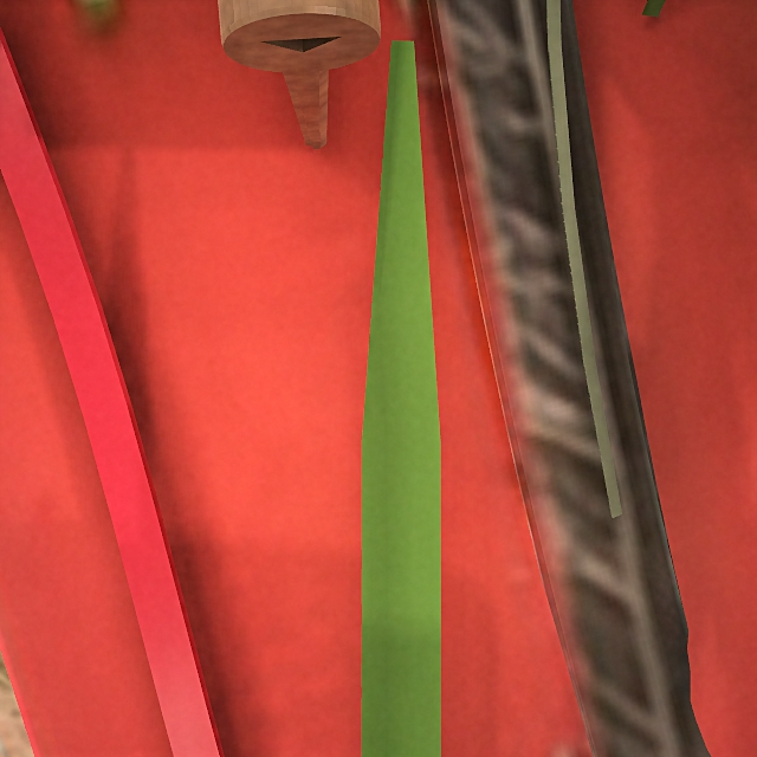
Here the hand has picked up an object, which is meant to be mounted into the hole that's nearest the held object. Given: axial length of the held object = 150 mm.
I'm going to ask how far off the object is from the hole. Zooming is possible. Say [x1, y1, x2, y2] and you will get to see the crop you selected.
[150, 0, 550, 400]
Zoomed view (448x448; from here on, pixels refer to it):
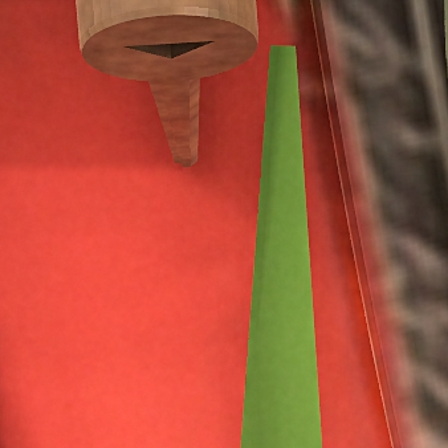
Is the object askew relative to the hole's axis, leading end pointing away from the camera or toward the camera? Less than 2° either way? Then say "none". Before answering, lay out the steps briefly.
If it were straight, the object would be seen about 70° from end-on
It's seen about 70° from end-on
Its back end leans 70 - 70 = 0°
Answer: none
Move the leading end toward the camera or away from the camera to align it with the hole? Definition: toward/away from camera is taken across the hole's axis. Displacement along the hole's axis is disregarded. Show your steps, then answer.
Leading end at [282, 46], hole at [170, 51]
Gap along the axis ≈ 1.0 mm
Pushed straight in, it lands at [281, 34]
Its miss has a component of 8.3 px toward the camera
Scale that way ≈ 4.51 px/mm
Offset = 8.3 / 4.51 = 1.8 mm
Answer: Away
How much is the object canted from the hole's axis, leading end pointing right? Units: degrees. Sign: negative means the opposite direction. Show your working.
Leading end at [282, 46]
30 mm back along its center line: [283, 406]
If it were straight, that would be at [308, 405]
The difference has a component of 25.4 px left
At about 11.78 px/mm, that's 25.4 / 11.78 = 2.2 mm
Its back end leans asin(2.2 / 30) = 4° that way, so its leading end points right
Answer: 4
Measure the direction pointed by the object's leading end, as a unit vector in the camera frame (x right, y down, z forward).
[0.00, -1.00, -0.05]
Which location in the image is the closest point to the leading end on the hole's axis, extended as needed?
[171, 63]
